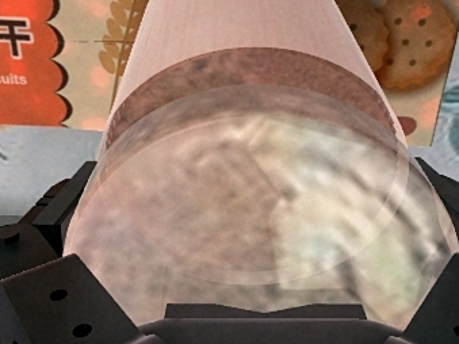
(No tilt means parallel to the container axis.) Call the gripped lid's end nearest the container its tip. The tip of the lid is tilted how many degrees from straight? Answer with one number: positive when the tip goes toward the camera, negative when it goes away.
-9°
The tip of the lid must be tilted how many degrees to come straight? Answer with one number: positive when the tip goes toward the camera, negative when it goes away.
+9°
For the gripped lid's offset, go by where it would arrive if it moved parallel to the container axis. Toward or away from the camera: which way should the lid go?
Toward the camera
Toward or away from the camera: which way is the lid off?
Away from the camera
